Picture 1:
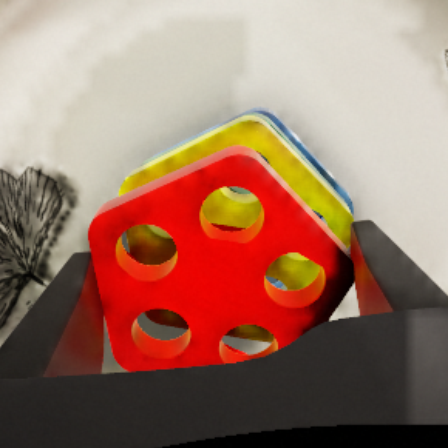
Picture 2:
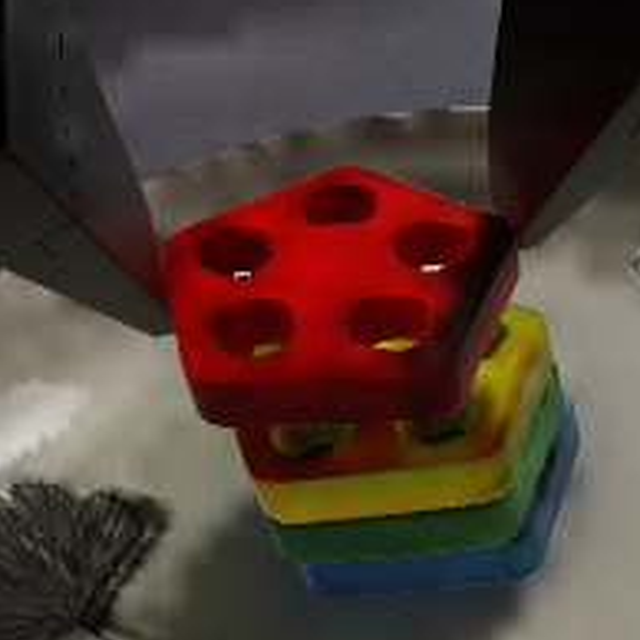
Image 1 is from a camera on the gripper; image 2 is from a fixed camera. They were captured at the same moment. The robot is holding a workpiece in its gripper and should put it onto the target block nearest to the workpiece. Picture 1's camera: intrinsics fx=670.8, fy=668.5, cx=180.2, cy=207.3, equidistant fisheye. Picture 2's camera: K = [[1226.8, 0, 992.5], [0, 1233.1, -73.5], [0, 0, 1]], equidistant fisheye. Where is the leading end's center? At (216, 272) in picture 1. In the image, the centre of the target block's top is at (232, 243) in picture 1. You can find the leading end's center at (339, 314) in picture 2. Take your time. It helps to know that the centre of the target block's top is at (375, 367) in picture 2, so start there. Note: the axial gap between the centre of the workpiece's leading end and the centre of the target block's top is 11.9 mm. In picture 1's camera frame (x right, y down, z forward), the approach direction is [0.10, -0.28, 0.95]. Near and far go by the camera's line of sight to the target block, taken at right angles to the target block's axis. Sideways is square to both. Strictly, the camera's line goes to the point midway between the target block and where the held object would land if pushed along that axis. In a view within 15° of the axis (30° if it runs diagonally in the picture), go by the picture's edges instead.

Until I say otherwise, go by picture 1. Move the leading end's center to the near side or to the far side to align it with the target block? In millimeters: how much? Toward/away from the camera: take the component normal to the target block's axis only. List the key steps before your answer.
Picture 1: leading end at (216, 272), target block at (232, 243)
Picture 2: leading end at (339, 314), target block at (375, 367)
Let g be the gap along the axis, d the offset away from picture 1's camera, and s the offset to the right in picture 1
s ≈ -2.6 mm
In picture 1 it looks 6.5 mm out along the axis: 0.33 g + 0.94 d + 0.02 s = 6.5
In picture 2 it looks 8.3 mm out along the axis: 0.81 g - 0.58 d - 0.09 s = 8.3
Solving: g = 11.9 mm, d = 2.8 mm
=> Near side, 2.8 mm
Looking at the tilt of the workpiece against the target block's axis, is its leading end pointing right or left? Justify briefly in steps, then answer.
Leading end at (216, 272)
10 mm back along its center line: (216, 294)
If it were straight, that would be at (214, 291)
The difference has a component of 2.5 px right
At about 5.12 px/mm, that's 2.5 / 5.12 = 0.5 mm
Its tail end leans asin(0.5 / 10) = 3° that way, so its leading end points left
=> Left
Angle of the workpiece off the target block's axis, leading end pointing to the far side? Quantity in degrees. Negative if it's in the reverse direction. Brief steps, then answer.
Leading end at (216, 272)
10 mm back along its center line: (216, 294)
If it were straight, that would be at (214, 291)
The difference has a component of 2.7 px to the far side
At about 4.66 px/mm, that's 2.7 / 4.66 = 0.6 mm
Its tail end leans asin(0.6 / 10) = 3° that way, so its leading end points to the near side
=> -3
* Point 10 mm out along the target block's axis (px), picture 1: (231, 258)
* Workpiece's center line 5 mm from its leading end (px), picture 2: (333, 286)
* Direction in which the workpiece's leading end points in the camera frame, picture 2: [-0.09, 0.94, 0.34]
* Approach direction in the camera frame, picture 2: [-0.03, 0.95, 0.31]
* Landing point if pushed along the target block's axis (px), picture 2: (358, 381)
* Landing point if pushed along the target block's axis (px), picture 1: (219, 253)
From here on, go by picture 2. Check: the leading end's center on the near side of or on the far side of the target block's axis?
Near side
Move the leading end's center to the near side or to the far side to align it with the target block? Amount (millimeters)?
Far side, 2.3 mm
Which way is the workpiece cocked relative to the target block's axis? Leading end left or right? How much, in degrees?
Left, 2 degrees
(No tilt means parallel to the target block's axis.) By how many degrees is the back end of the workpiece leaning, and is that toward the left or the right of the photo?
2°, toward the right.
